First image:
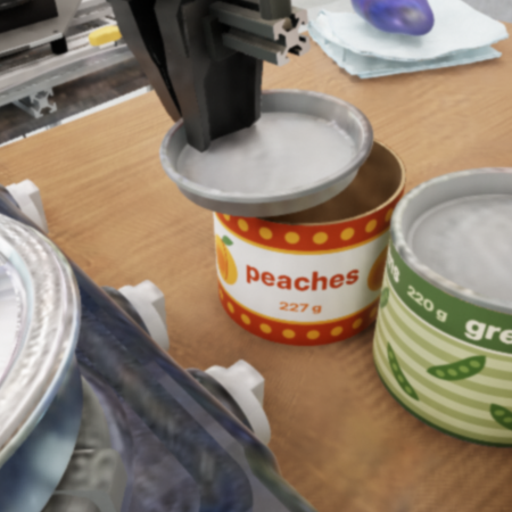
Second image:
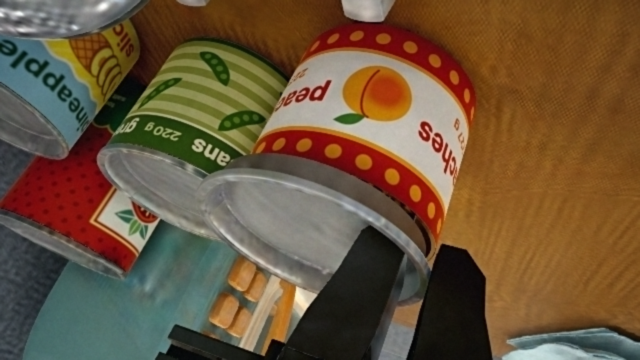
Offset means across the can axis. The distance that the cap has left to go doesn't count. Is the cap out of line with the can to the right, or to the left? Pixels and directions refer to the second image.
left
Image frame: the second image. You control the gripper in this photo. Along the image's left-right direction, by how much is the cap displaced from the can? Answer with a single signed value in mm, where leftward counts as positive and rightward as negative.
+3.4 mm
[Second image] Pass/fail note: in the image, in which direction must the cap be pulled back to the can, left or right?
Right
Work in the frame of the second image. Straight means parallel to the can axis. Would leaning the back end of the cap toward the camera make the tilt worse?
Yes
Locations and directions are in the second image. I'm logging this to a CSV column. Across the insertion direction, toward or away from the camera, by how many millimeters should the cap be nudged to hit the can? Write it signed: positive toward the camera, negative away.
-16.5
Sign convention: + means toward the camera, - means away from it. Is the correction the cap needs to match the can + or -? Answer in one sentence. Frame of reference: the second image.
The correction is -.
